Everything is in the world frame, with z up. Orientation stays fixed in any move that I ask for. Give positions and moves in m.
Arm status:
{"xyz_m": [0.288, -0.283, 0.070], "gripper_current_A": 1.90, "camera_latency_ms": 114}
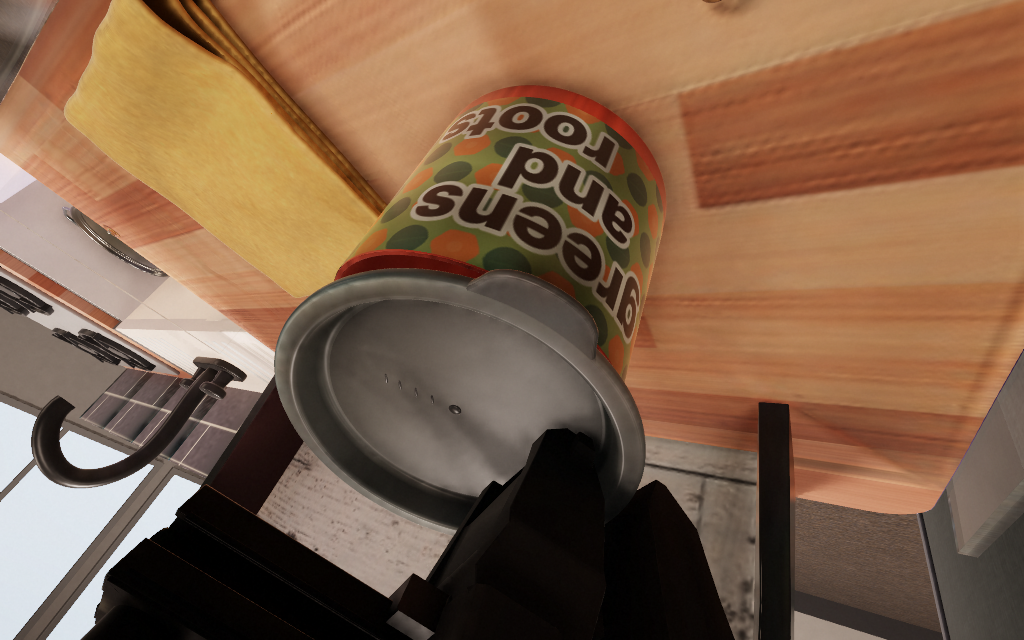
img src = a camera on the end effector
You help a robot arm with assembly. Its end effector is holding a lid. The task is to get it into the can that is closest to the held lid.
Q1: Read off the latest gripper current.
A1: 1.90 A
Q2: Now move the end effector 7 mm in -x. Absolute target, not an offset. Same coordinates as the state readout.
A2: [0.281, -0.283, 0.070]
